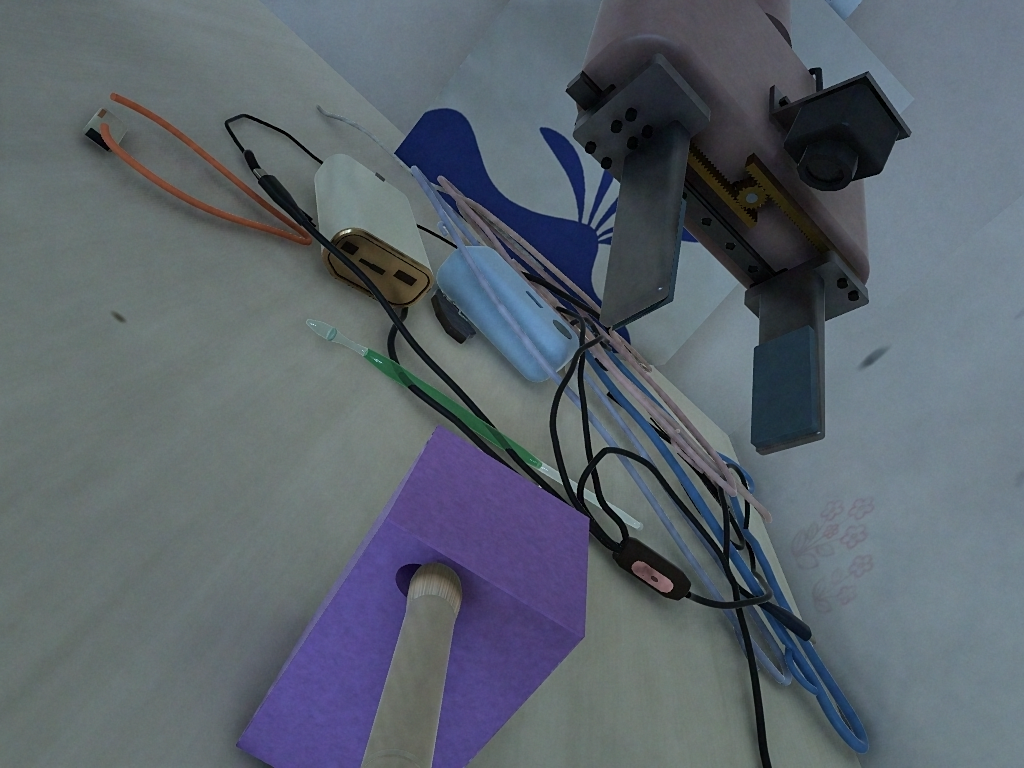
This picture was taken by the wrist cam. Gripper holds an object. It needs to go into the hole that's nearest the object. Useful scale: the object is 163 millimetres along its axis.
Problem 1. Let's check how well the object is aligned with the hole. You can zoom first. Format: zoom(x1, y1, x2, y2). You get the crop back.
zoom(310, 490, 540, 720)
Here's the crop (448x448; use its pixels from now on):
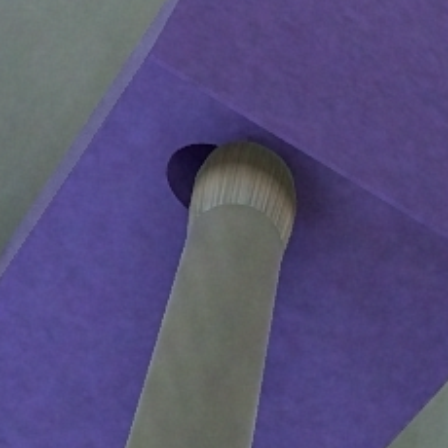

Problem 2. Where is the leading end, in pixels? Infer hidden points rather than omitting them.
[251, 168]

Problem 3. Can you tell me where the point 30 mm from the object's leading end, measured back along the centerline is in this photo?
[204, 377]

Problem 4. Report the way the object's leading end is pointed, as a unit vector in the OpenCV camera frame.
[0.01, -0.25, 0.97]

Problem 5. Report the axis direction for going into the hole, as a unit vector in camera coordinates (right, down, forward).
[0.13, -0.36, 0.92]

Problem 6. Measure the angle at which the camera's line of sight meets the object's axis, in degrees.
31 deg

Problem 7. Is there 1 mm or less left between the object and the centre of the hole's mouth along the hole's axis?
Yes

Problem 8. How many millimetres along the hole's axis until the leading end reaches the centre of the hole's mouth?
0.9 mm

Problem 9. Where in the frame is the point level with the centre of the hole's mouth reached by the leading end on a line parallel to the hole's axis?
[254, 162]

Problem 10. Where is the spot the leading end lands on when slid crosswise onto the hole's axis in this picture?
[214, 190]

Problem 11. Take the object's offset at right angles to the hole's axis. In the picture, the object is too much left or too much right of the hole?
Too much right

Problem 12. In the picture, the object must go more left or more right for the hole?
More left

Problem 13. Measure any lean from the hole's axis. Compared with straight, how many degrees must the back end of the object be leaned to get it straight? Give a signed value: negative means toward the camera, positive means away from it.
+9°

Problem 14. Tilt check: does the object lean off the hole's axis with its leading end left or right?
Left

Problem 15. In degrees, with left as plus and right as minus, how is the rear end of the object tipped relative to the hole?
-4°

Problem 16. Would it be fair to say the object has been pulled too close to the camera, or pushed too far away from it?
pulled

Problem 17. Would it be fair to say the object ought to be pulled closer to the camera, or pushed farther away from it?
pushed
